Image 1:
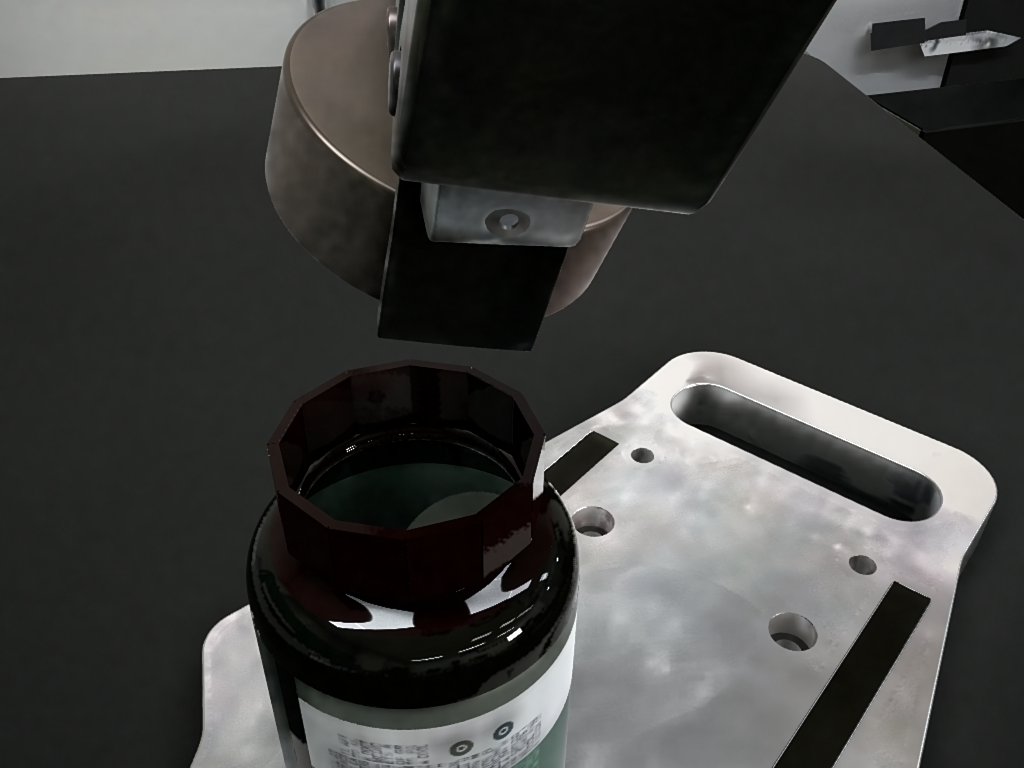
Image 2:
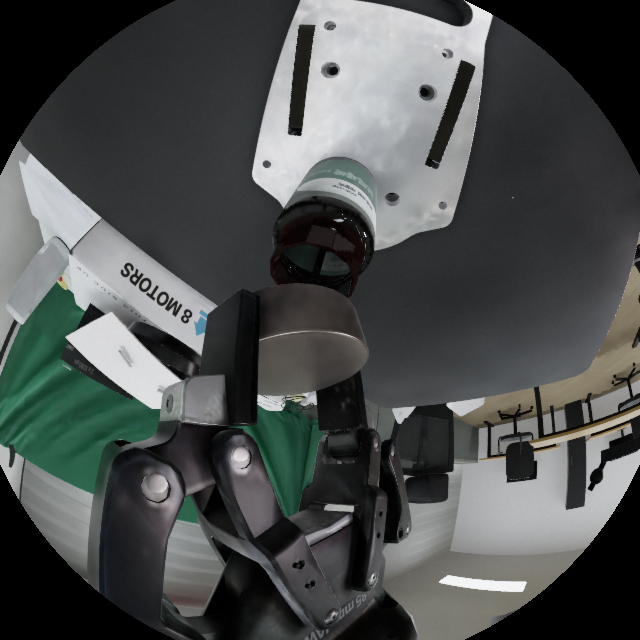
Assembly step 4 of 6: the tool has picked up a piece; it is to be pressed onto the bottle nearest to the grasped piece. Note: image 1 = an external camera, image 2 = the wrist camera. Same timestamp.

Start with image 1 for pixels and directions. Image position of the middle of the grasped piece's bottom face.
(440, 198)

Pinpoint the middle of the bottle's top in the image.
(407, 438)

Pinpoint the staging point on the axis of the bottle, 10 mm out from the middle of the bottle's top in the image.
(404, 393)

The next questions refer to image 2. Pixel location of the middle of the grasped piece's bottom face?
(289, 330)

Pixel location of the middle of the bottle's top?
(312, 277)

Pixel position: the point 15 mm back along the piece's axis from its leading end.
(294, 365)

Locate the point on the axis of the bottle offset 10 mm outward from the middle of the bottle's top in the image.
(307, 291)

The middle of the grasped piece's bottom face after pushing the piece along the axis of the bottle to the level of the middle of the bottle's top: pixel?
(311, 261)

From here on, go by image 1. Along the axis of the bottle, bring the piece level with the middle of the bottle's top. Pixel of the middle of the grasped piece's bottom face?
(447, 404)

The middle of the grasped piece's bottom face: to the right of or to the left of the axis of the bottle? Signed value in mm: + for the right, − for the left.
8

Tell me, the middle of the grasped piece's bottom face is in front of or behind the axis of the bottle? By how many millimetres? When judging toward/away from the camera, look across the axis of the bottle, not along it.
Behind, 9 mm

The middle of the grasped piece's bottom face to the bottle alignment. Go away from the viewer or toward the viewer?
Toward

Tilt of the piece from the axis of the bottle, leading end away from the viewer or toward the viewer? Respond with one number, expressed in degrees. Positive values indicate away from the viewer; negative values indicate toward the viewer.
13

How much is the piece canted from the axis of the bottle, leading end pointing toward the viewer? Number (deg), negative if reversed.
-13

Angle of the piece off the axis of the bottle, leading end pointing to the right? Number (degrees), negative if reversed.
-17

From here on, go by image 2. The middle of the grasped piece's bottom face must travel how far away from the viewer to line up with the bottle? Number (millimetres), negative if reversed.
12

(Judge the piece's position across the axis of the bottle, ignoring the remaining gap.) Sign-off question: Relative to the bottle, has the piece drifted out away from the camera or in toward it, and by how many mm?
In toward the camera, 12 mm

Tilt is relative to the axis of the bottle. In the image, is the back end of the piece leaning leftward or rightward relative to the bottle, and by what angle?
Rightward, 21°
